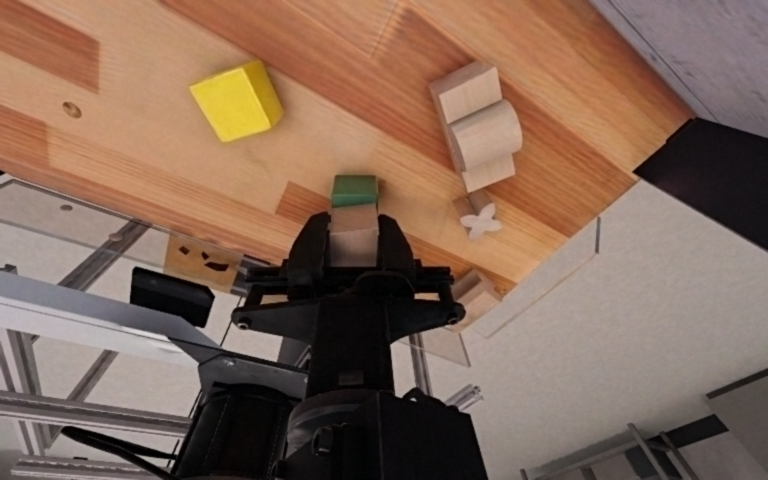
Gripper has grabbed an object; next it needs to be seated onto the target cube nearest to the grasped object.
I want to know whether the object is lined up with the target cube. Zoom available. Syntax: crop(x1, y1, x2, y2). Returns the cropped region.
crop(300, 160, 400, 260)
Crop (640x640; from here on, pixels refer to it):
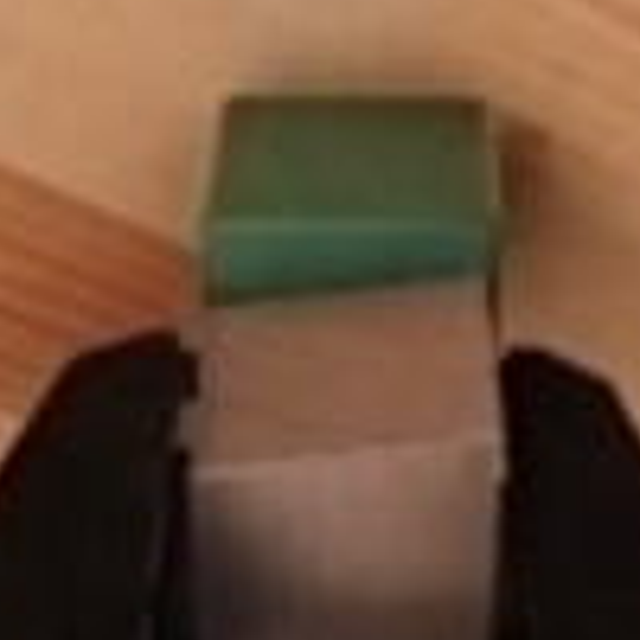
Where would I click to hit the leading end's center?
(352, 417)
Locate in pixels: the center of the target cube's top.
(353, 350)
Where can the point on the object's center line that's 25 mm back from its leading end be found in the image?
(350, 566)
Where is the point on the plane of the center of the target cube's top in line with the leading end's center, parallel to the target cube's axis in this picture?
(352, 402)
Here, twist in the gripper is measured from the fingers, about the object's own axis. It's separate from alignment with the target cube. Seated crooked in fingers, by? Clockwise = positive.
-8.6°
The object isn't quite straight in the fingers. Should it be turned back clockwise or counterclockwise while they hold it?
It should be turned back clockwise, 8.6 degrees.
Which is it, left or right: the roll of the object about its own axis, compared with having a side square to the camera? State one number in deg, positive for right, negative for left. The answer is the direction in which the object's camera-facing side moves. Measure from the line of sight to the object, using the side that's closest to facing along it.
-8.8
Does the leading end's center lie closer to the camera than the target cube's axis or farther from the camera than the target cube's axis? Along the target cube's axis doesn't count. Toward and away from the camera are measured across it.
Farther
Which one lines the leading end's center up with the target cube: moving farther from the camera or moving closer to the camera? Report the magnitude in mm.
Closer, 6.2 mm
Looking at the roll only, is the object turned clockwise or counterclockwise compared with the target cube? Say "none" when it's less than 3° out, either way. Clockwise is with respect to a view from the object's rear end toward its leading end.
Counterclockwise
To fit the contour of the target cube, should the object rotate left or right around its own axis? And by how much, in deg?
Right, 7.0°
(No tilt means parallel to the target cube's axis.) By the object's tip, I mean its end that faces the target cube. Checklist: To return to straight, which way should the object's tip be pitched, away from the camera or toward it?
The tip should be pitched 2.5° toward the camera.
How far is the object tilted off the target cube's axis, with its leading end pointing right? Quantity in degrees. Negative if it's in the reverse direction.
-0.8
